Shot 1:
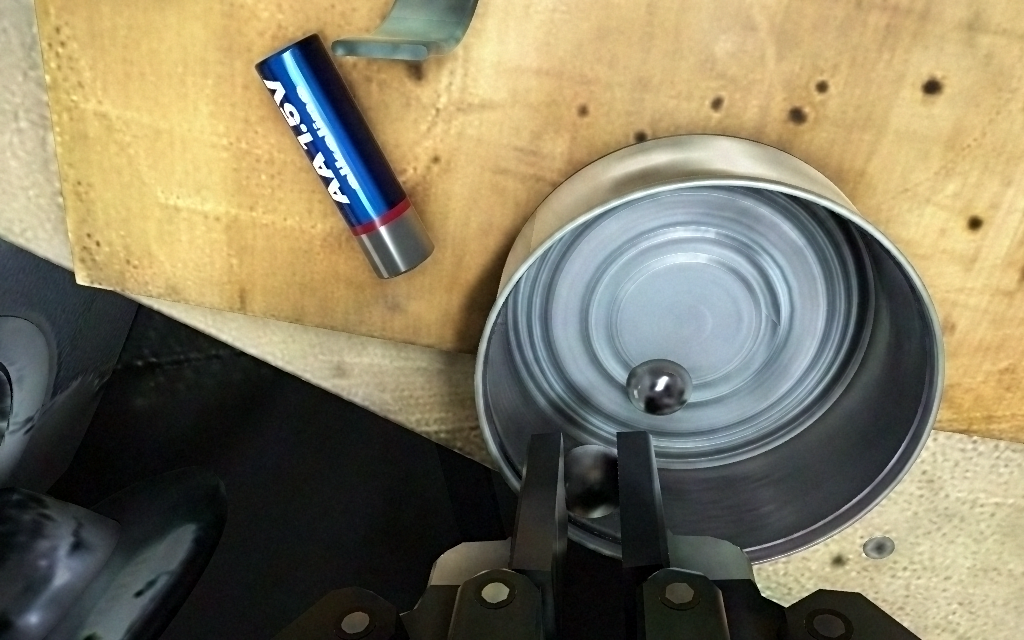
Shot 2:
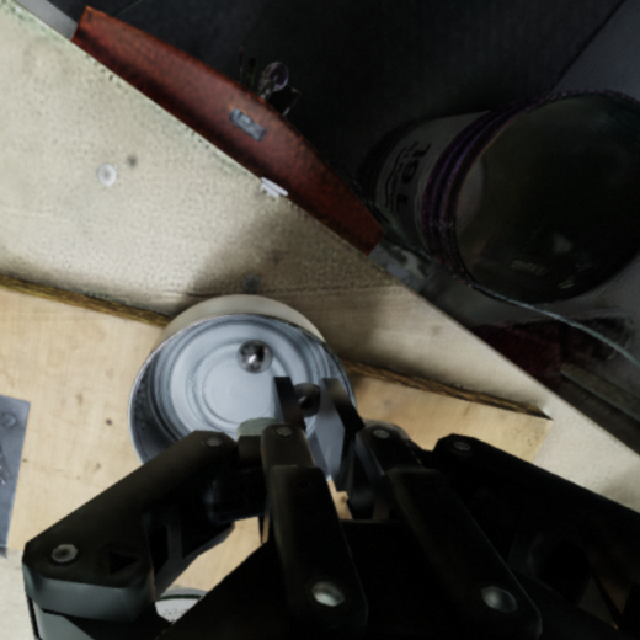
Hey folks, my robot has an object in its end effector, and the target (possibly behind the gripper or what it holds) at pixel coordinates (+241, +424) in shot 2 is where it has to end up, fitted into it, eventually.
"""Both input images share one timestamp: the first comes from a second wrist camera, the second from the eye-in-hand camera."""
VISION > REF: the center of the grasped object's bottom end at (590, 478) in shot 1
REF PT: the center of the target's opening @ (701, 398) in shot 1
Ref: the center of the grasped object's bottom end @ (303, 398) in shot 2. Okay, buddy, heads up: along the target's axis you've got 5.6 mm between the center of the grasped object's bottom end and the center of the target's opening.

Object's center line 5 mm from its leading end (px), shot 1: (590, 490)
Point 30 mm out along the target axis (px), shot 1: (724, 501)
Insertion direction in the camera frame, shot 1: [0.08, -0.45, 0.89]
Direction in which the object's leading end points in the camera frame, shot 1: [0.10, -0.27, 0.96]
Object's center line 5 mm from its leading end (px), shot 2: (305, 407)
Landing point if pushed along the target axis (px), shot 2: (301, 392)
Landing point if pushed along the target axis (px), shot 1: (590, 461)

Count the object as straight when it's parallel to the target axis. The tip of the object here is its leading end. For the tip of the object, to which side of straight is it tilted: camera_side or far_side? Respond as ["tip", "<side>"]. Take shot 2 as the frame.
["tip", "camera_side"]

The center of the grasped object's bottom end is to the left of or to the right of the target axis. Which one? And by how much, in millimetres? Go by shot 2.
23.9 mm right

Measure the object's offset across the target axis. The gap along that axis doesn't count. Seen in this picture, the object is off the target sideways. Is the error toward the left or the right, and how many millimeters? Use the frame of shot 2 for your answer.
Toward the right, 23.9 mm

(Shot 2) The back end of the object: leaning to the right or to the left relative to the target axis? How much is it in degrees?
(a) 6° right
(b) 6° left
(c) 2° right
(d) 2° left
d

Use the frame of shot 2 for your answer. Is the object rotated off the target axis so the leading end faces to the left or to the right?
Right

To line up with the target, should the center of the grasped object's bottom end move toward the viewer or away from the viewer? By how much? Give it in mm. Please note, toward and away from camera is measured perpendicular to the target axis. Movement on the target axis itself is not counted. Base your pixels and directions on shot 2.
8.8 mm away

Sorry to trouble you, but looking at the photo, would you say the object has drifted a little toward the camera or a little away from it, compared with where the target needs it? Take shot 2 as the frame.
toward

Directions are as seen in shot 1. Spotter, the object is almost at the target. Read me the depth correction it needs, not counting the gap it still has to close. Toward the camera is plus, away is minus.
+12.4 mm
